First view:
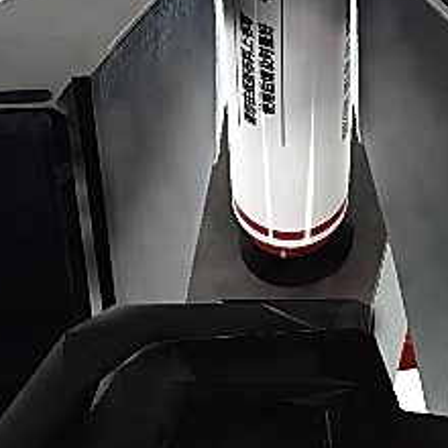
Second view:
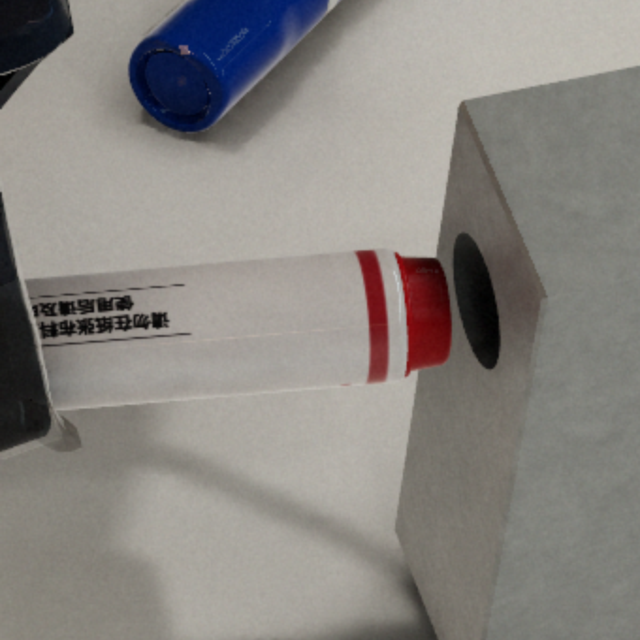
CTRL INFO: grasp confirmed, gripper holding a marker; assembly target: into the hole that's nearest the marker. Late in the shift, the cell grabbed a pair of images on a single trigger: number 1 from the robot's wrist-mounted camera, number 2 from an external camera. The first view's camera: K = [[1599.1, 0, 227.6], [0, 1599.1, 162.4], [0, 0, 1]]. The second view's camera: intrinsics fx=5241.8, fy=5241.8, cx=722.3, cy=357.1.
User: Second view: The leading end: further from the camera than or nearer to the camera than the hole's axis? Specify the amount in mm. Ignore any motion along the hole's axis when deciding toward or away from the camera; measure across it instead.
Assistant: 0 mm
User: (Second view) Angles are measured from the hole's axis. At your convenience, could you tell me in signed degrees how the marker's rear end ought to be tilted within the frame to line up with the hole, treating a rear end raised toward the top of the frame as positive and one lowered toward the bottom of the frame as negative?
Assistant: -7°
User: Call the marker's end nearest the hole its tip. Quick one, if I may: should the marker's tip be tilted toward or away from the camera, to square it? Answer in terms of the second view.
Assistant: Away
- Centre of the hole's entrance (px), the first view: (296, 236)
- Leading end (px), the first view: (289, 221)
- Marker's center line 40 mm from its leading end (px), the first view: (288, 46)
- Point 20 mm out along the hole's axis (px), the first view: (271, 156)
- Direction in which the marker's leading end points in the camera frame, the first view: [0.03, 0.54, 0.84]
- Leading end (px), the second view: (443, 309)
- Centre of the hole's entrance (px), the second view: (476, 301)
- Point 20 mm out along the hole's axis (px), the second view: (311, 335)
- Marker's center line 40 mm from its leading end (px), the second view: (96, 338)
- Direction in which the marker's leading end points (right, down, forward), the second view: [0.97, -0.08, 0.22]
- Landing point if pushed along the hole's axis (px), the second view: (476, 301)
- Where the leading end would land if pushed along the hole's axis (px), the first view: (294, 237)
